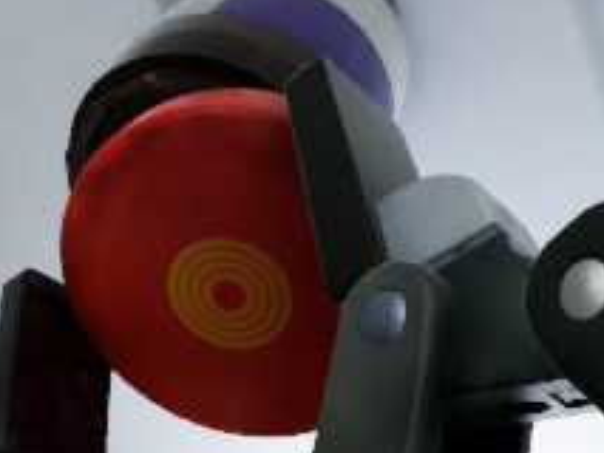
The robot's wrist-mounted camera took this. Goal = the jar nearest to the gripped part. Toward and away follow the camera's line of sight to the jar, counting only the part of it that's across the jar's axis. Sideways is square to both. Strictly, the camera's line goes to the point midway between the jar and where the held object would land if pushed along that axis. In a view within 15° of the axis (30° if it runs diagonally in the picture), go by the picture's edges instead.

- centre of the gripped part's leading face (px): (247, 264)
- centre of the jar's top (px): (183, 212)
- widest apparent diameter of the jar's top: 275 px
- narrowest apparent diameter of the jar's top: 206 px
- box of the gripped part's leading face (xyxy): [84, 87, 432, 405]
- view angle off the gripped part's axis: 33°
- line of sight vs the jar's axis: 42°
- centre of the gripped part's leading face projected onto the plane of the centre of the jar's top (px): (274, 215)
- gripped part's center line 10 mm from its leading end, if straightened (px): (226, 299)
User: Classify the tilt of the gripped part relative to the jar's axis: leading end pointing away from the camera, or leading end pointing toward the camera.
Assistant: away
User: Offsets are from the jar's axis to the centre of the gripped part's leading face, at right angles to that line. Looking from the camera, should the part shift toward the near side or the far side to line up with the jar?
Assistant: Far side
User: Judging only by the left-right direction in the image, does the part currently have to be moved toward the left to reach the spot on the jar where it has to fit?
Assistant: Yes
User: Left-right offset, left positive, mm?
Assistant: -15 mm
